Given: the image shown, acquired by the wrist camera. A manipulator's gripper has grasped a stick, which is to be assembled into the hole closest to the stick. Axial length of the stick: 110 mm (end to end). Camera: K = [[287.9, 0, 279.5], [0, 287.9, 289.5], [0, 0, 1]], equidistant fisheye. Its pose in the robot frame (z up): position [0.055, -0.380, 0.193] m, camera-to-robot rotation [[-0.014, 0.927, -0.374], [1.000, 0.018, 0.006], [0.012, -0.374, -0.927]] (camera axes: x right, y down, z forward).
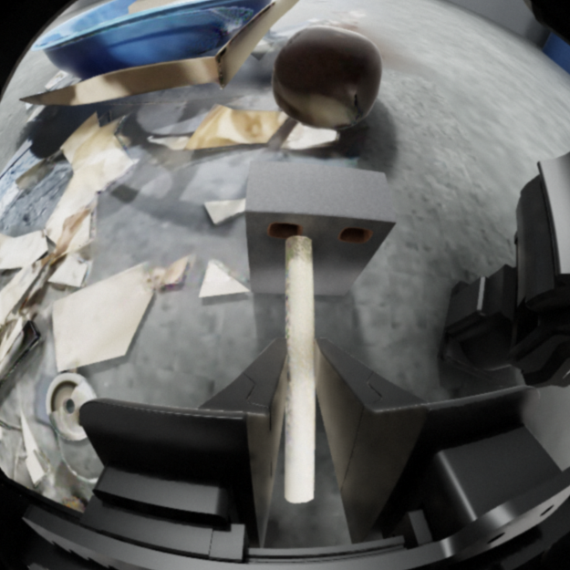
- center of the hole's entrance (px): [285, 230]
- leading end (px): [298, 239]
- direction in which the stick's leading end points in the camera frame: [0.00, -0.96, 0.28]
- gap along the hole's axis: 3.2 mm
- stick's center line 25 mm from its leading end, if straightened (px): [299, 292]
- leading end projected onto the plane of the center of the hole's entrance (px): [298, 233]

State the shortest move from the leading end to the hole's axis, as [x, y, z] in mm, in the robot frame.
[0.0, -5.9, 1.5]

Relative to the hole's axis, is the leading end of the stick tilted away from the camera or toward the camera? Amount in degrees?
6 degrees toward

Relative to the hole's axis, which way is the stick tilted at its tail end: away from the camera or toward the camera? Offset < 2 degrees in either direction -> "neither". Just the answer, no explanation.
away

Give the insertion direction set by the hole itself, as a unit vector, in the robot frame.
[-1.00, 0.00, 0.00]

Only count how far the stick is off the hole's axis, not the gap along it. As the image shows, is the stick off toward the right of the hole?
Yes

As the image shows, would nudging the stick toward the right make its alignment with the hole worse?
Yes

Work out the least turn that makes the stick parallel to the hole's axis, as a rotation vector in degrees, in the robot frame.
[0, -6, -1]
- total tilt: 6 degrees
